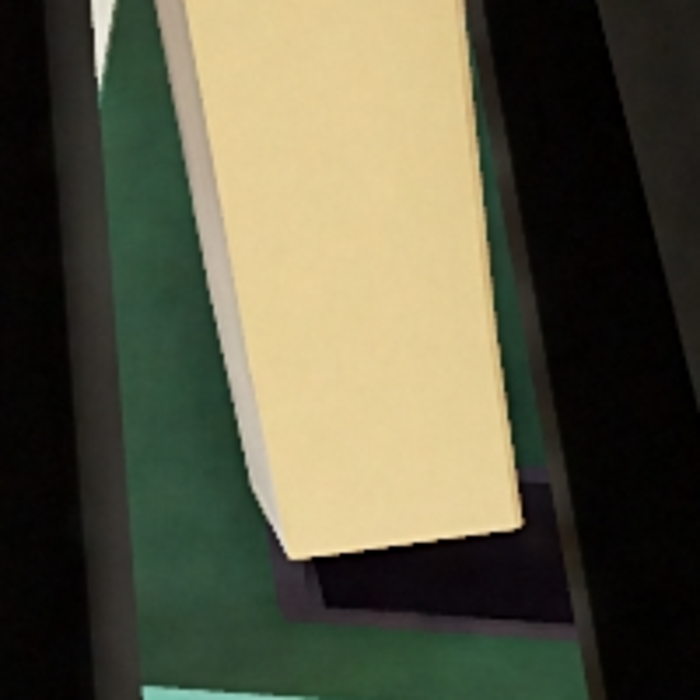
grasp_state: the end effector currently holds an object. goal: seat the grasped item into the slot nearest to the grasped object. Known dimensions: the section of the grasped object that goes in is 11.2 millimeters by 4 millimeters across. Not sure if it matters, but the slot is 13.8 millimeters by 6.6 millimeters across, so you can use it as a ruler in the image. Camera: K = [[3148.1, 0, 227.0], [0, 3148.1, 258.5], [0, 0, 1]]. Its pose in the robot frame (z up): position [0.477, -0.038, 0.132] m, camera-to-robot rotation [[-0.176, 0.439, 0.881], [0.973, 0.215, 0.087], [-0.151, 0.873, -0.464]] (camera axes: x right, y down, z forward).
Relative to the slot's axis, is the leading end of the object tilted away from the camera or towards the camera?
Towards

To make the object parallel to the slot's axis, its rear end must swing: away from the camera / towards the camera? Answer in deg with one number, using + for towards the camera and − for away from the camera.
+6

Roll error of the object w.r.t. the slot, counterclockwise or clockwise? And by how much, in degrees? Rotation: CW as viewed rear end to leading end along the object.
Counterclockwise, 12 degrees

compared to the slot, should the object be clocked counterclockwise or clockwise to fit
clockwise

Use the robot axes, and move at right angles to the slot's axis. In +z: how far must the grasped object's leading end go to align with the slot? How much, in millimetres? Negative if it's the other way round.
-0.5

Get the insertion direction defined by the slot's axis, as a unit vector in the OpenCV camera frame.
[0.13, 0.48, 0.87]

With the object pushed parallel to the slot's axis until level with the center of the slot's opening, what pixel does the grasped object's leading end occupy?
(394, 551)

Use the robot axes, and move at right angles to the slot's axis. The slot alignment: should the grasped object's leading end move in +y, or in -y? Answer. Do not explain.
+y

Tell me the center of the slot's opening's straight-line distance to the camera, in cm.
13.9 cm

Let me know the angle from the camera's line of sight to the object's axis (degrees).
31 degrees

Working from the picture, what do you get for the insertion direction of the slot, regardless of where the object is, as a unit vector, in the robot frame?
[0.95, 0.30, 0.00]

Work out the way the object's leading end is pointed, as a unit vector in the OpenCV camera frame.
[0.13, 0.57, 0.81]

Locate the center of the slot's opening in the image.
(436, 544)

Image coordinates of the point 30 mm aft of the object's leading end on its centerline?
(306, 71)

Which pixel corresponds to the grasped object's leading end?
(386, 509)

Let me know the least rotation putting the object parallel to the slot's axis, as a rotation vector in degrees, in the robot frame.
[-2, 6, -1]

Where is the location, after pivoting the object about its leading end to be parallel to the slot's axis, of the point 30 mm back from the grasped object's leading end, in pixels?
(314, 146)
